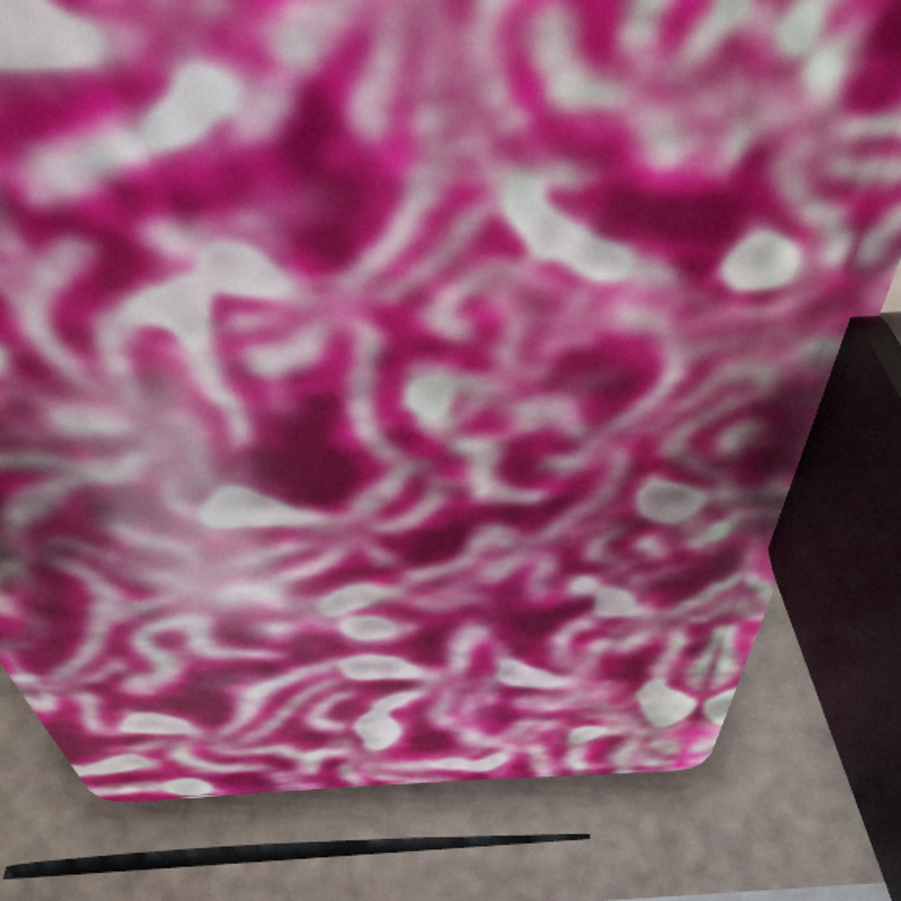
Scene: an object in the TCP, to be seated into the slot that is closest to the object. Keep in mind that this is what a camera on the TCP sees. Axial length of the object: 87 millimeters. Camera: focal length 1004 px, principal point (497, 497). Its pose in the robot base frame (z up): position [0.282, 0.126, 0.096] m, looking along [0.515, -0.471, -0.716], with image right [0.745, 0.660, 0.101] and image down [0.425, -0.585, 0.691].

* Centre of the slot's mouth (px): (304, 849)
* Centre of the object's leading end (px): (407, 784)
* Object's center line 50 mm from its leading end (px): (368, 409)
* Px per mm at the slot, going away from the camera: 9.0
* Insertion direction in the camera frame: [-0.03, 0.72, 0.69]
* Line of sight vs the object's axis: 26 degrees
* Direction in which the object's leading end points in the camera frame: [-0.02, 0.66, 0.75]
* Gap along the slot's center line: 10.4 mm
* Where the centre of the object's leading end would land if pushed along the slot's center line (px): (411, 836)
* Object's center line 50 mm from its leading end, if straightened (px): (379, 365)
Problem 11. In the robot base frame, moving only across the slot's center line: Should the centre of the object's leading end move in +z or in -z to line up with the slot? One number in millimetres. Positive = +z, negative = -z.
0.5
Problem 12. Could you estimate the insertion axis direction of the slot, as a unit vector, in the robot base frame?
[0.64, -0.77, 0.00]
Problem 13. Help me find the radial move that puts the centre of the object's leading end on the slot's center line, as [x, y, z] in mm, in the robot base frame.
[-8.4, -7.1, 0.5]
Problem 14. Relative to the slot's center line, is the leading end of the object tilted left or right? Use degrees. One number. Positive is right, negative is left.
1
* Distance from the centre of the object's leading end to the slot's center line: 11.0 mm
